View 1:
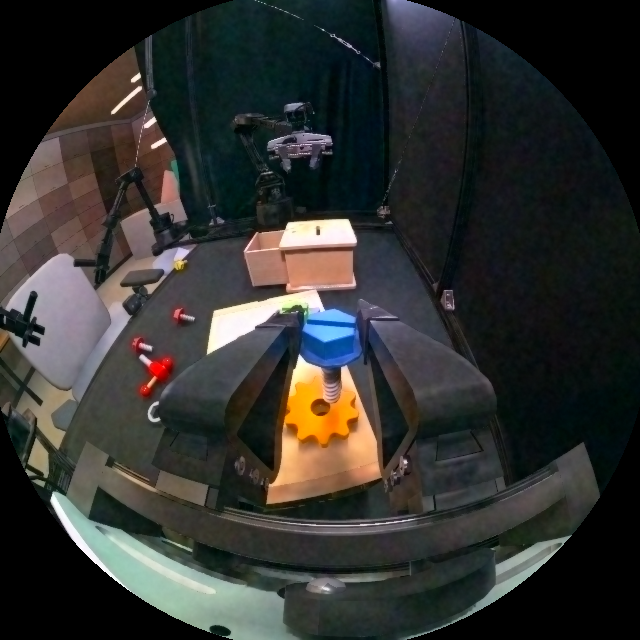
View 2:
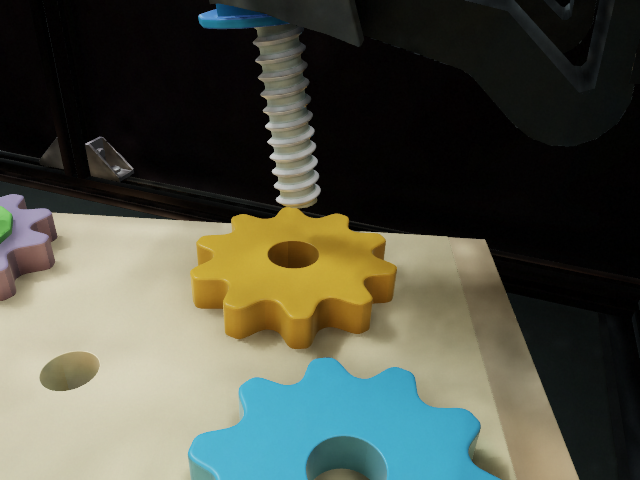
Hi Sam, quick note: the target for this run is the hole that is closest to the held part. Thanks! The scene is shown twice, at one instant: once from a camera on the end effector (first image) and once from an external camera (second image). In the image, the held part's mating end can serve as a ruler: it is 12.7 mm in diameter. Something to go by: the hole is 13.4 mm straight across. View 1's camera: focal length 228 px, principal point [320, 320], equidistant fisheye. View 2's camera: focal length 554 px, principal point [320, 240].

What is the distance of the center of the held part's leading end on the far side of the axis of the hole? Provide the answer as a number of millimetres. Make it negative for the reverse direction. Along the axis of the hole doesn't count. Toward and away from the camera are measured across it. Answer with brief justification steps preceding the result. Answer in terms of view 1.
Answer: View 1: lower end at [331, 396], hole at [320, 407]
View 2: lower end at [296, 202], hole at [293, 253]
Let g be the gap along the axis, d the offset away from view 1's camera, and s the offset to the right in view 1
s ≈ 8.4 mm
In view 1 it looks 5.7 mm out along the axis: 0.43 g + 0.9 d - 0.05 s = 5.7
In view 2 it looks 13.8 mm out along the axis: 0.84 g + 0.14 d + 0.52 s = 13.8
Solving: g = 11.0 mm, d = 1.6 mm
Answer: 1.6
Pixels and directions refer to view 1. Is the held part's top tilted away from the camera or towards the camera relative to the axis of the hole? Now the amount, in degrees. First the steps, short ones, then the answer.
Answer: If it were straight, the held part would be seen about 28° from end-on
It's seen about 36° from end-on
Its top leans 36 - 28 = 8° away from the camera, so its lower end points towards the camera
Answer: 8 degrees away
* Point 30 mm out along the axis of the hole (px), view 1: [317, 385]
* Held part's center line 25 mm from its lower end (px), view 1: [331, 371]
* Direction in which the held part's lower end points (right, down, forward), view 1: [0.05, 0.82, 0.57]
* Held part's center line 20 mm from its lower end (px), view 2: [287, 129]
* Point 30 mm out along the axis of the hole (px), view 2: [295, 146]
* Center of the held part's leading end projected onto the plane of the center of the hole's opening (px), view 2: [296, 237]
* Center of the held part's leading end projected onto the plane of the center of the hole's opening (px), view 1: [332, 404]
